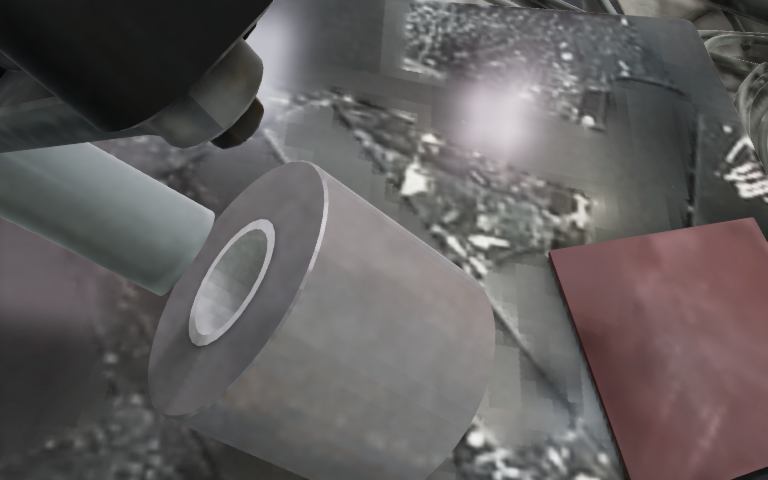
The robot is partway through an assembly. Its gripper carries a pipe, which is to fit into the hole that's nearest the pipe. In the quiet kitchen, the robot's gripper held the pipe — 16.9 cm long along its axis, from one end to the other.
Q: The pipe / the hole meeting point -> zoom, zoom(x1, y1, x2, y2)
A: zoom(0, 100, 360, 460)
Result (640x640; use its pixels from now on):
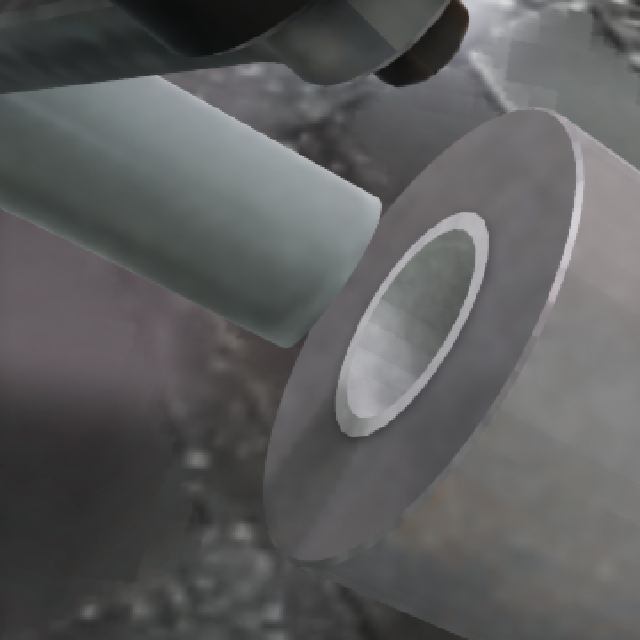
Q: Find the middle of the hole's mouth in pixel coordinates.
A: x=409, y=321
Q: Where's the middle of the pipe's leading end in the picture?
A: x=336, y=275
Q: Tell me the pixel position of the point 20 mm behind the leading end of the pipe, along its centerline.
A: x=185, y=197
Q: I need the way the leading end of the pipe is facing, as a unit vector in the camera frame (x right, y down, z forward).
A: [0.76, 0.46, 0.45]
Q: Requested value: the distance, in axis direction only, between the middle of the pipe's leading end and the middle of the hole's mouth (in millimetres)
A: 11.7
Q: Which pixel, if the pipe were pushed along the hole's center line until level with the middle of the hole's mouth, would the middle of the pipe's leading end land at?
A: x=413, y=319
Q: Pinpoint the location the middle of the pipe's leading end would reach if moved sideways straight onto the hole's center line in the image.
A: x=332, y=277
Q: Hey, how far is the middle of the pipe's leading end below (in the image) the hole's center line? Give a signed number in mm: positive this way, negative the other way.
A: -0.5
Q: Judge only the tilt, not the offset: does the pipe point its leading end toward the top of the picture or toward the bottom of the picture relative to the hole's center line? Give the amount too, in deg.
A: 2° up
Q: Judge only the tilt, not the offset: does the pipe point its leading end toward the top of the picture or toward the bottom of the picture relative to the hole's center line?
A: up
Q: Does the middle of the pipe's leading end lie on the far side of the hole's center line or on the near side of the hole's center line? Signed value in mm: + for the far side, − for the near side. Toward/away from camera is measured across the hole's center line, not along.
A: -0.7
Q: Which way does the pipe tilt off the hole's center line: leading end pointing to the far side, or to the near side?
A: near side
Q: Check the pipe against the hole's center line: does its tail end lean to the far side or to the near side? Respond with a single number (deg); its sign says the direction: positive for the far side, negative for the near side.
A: +4
